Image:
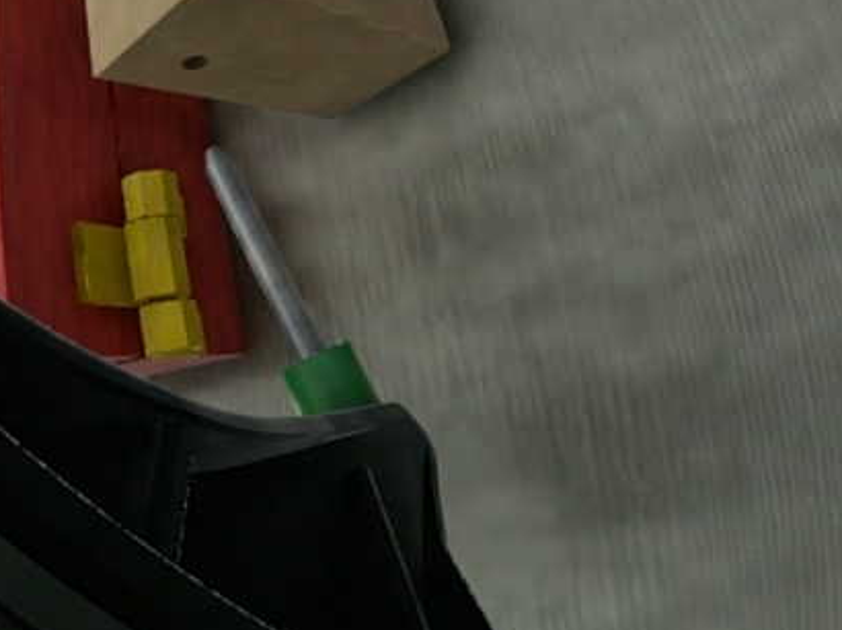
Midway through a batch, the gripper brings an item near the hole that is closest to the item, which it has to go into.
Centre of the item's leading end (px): (211, 149)
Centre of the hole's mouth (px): (195, 62)
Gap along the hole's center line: 23.3 mm
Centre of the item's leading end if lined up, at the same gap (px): (212, 156)
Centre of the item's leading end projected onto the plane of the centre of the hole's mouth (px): (194, 53)
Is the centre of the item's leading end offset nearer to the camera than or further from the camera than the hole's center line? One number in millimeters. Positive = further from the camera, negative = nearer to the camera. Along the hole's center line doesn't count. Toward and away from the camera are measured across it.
-4.4
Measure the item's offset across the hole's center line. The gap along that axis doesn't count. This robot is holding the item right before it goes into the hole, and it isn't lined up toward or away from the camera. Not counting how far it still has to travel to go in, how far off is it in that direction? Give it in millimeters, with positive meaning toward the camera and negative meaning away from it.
+4.4 mm
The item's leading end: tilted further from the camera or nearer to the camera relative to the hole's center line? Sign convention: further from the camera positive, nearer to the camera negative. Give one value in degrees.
1.3
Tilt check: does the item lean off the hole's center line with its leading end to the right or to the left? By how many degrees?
14.3° left
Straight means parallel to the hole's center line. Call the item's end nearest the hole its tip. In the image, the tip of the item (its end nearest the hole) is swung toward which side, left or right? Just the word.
left
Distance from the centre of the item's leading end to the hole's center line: 4.4 mm
